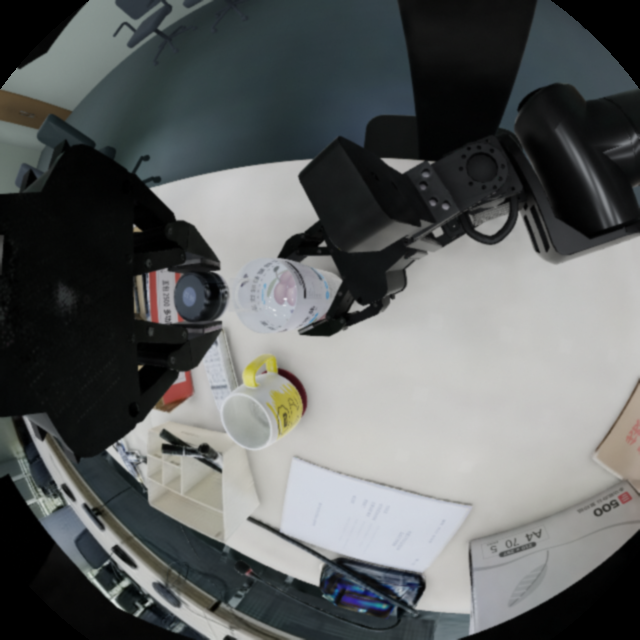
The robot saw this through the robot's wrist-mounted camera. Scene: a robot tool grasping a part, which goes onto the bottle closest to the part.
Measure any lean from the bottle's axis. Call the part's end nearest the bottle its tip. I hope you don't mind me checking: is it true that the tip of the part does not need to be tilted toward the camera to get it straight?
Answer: No

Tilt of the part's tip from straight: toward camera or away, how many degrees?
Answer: Away, 3°

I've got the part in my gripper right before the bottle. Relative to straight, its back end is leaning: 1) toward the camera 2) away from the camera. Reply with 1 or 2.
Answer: 1

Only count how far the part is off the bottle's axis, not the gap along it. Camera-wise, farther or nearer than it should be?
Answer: Farther

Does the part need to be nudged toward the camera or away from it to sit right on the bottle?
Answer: Toward it

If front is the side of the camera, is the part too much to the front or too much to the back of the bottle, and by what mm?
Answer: Too much to the back, 1.7 mm.
